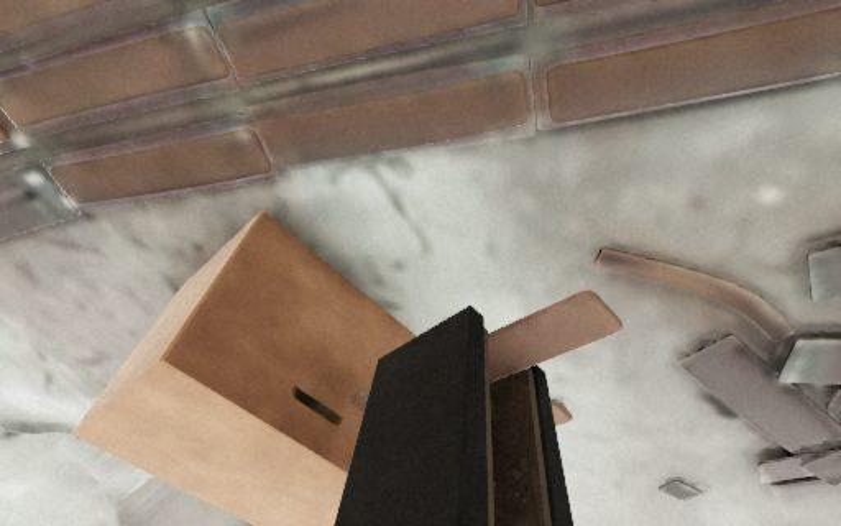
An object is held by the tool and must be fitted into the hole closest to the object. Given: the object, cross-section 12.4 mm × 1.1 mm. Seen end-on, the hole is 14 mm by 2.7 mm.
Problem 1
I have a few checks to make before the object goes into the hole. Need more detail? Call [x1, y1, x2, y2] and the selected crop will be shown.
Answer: [270, 330, 440, 500]
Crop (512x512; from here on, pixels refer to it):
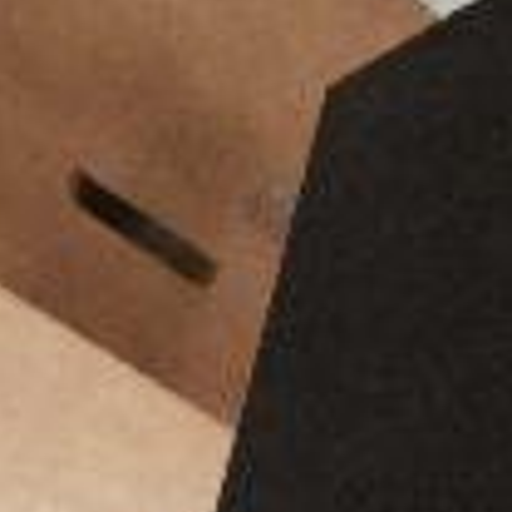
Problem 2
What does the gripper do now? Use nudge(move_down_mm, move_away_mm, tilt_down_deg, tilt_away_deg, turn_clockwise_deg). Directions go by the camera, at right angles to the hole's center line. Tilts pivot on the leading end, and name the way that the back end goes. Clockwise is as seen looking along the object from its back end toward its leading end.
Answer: nudge(-6.3, -7.0, -2, 2, 1)
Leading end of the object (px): [282, 248]
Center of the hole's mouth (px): [144, 231]
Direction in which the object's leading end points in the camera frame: [-0.72, 0.44, 0.54]
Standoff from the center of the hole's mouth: 6.4 mm
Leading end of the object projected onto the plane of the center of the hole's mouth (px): [232, 273]
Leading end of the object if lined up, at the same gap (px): [193, 205]
